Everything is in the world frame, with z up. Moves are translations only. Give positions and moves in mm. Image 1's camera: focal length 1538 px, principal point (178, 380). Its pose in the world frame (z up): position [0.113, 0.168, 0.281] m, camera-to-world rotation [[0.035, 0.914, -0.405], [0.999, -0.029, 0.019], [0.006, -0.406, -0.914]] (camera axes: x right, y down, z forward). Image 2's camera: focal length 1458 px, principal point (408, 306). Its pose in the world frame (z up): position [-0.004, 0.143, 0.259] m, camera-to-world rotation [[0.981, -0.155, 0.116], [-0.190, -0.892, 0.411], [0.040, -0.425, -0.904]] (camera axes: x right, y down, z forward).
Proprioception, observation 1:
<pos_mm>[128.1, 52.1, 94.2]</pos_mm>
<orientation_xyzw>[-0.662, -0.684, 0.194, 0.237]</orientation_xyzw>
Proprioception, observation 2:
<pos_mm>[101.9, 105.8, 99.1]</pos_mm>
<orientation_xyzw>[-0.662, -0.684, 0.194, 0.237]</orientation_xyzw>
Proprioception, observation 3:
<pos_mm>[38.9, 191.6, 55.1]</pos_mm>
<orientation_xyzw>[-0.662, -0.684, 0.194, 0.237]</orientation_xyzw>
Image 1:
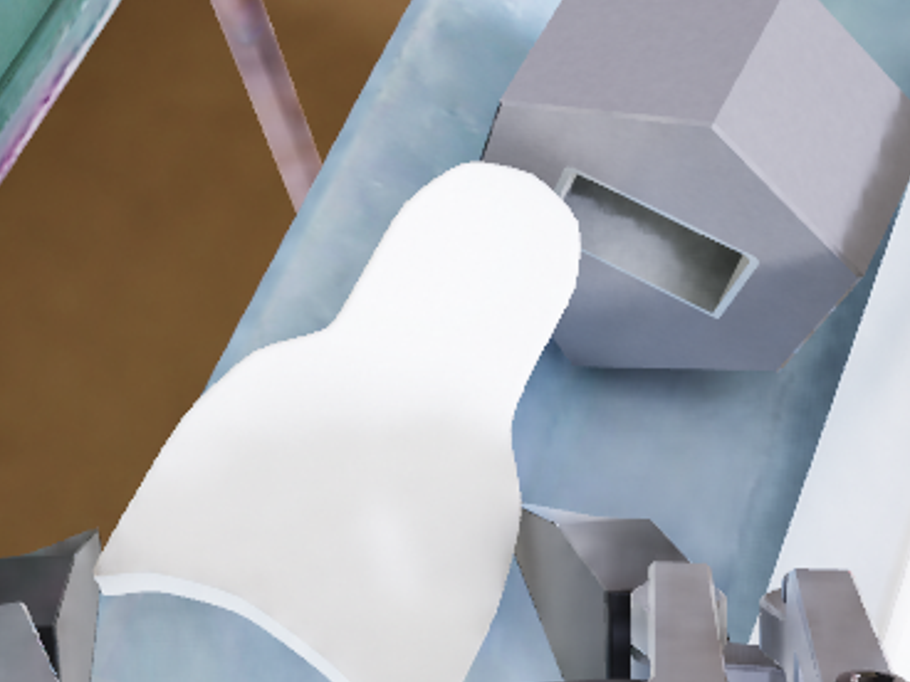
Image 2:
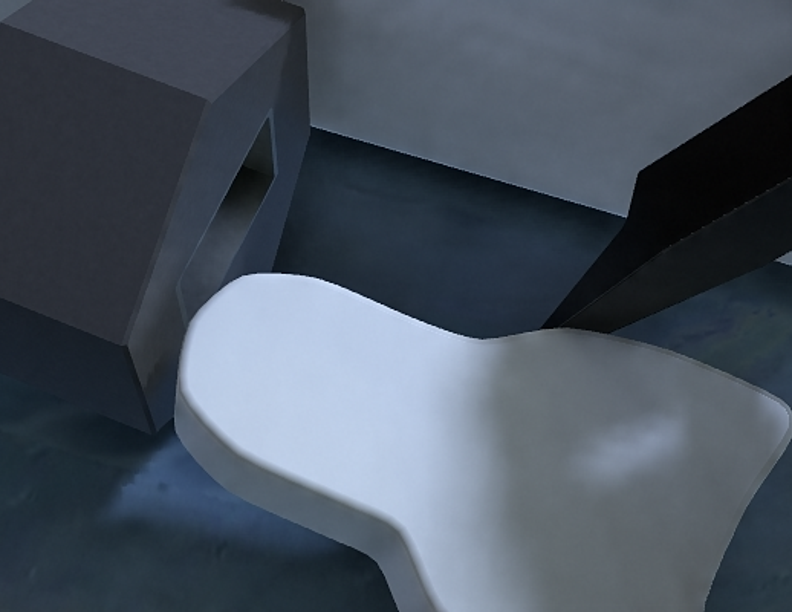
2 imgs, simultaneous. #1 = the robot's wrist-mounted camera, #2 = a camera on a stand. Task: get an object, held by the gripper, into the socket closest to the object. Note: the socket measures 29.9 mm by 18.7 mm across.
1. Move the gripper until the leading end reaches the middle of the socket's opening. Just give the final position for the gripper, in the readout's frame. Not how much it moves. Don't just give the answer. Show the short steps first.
Now at [38.9, 191.6, 55.1]
Move by [8.7, 18.5, -1.4]
x: 38.9 + 8.7 = 47.6
y: 191.6 + 18.5 = 210.1
z: 55.1 - 1.4 = 53.7
So: [47.6, 210.1, 53.7]
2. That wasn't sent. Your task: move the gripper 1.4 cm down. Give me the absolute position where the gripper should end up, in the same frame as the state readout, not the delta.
[38.9, 191.6, 41.1]
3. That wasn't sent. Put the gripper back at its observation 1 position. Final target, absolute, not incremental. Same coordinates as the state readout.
[128.1, 52.1, 94.2]
